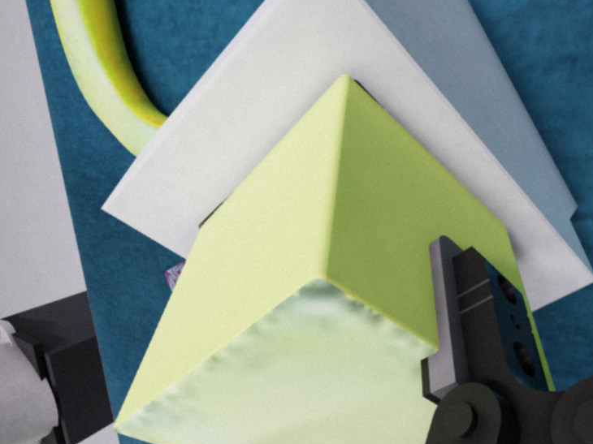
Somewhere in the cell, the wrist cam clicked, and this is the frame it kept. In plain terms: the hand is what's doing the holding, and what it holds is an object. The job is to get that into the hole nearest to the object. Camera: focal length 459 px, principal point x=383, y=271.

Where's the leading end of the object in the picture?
x=353, y=225
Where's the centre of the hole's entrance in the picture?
x=353, y=232
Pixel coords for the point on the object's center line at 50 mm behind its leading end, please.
x=344, y=356
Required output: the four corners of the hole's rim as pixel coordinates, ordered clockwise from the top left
x=195, y=226, x=353, y=76, x=507, y=238, x=352, y=328
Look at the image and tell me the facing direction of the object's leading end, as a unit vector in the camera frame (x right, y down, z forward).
[0.00, -0.72, 0.70]
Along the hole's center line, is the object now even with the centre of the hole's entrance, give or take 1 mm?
yes
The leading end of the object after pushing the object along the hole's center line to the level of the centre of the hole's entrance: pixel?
x=353, y=224
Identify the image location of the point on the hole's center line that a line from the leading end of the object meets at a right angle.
x=353, y=233
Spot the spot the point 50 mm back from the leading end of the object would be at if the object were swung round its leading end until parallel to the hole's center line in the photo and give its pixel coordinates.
x=344, y=355
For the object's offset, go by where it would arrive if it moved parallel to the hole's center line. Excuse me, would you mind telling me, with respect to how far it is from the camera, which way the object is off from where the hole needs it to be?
Too near the camera
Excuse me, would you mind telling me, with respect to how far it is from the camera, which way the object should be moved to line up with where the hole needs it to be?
Farther from the camera
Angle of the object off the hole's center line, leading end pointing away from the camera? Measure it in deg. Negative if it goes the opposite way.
0
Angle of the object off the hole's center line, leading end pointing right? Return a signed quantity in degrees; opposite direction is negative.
0
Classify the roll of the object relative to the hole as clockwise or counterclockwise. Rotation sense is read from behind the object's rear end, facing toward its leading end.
counterclockwise
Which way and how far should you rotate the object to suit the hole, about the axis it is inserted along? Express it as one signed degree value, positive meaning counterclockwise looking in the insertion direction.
-3°
